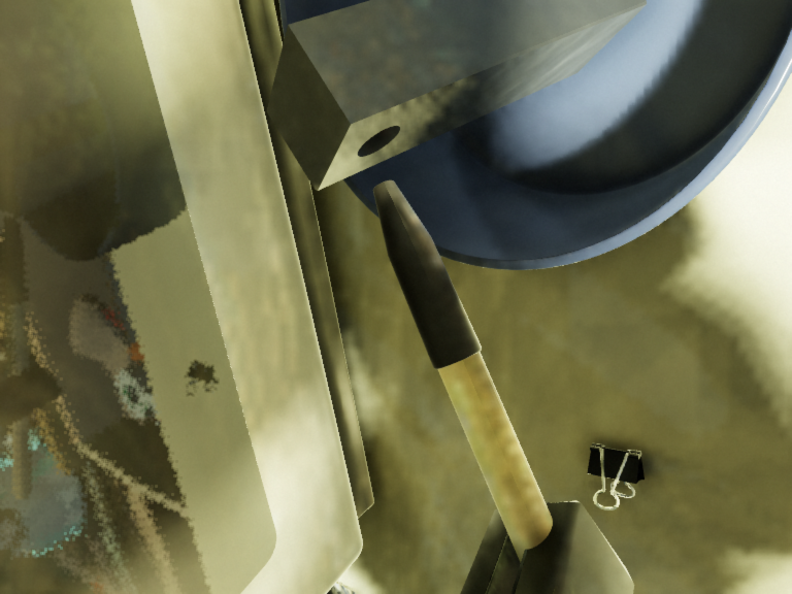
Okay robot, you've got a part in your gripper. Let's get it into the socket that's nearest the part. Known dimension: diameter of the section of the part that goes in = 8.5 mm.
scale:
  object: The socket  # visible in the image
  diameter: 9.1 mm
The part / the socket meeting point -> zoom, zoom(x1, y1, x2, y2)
zoom(250, 80, 560, 390)
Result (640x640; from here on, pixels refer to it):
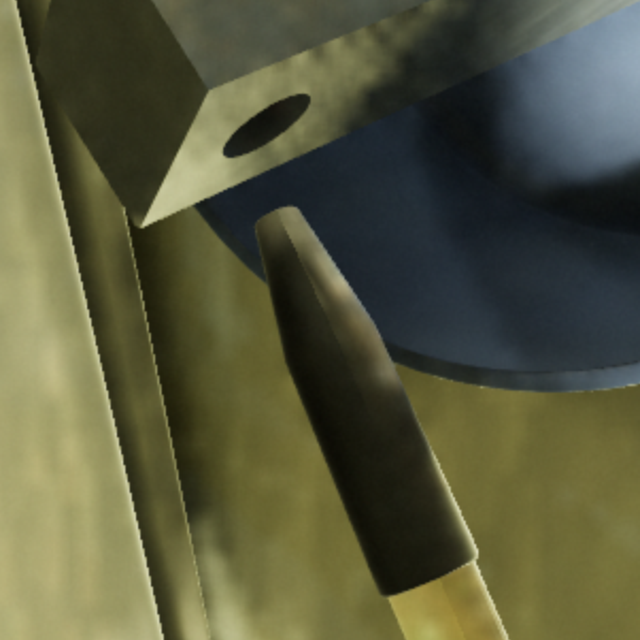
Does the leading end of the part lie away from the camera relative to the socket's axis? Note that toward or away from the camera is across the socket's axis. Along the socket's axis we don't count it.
No
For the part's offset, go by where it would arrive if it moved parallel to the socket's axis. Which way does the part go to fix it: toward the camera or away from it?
Away from the camera, 1.1 mm.
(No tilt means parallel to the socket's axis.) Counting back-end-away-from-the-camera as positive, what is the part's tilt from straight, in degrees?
-2 degrees
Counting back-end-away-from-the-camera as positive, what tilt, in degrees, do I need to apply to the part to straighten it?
2 degrees
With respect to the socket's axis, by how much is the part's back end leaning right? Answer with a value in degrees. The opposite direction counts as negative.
-9
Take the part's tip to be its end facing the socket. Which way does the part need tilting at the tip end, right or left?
Left
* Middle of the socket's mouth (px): [266, 126]
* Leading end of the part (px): [274, 215]
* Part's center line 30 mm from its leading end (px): [412, 534]
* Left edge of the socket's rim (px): [223, 155]
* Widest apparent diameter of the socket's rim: 104 px
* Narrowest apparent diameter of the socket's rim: 31 px
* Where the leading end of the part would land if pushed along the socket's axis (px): [231, 145]
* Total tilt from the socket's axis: 9 degrees
